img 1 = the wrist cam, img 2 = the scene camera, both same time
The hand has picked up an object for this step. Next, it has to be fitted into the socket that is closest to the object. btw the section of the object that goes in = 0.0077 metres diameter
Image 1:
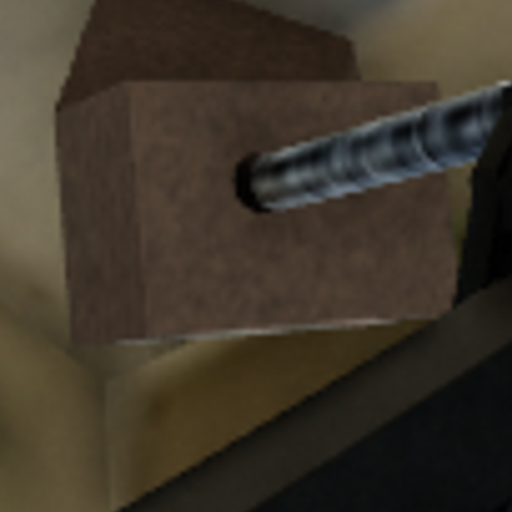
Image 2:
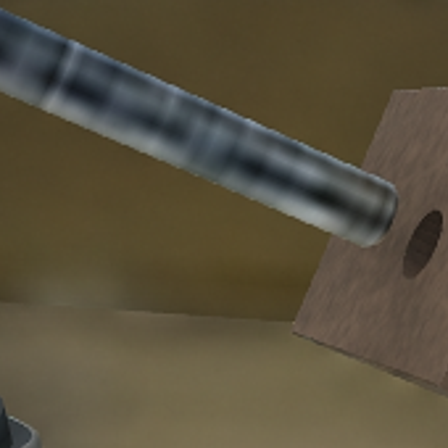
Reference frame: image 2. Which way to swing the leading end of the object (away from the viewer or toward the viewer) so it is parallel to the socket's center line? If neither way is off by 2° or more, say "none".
away
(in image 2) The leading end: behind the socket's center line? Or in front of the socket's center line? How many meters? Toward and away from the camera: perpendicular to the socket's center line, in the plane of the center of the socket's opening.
in front, 0.0015 m
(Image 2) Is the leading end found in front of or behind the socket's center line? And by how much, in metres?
in front, 0.0015 m
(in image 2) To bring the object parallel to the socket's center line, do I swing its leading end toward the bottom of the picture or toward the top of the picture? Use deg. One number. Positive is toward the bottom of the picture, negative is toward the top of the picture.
1
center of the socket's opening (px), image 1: (260, 182)
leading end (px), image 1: (271, 182)
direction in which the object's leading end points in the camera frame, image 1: [-0.62, 0.19, 0.76]
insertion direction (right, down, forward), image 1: [-0.57, 0.18, 0.80]
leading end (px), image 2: (386, 219)
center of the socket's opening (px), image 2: (422, 244)
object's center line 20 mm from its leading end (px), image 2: (222, 147)
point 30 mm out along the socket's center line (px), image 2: (183, 135)
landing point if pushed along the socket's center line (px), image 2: (429, 239)
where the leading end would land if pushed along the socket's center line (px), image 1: (251, 188)
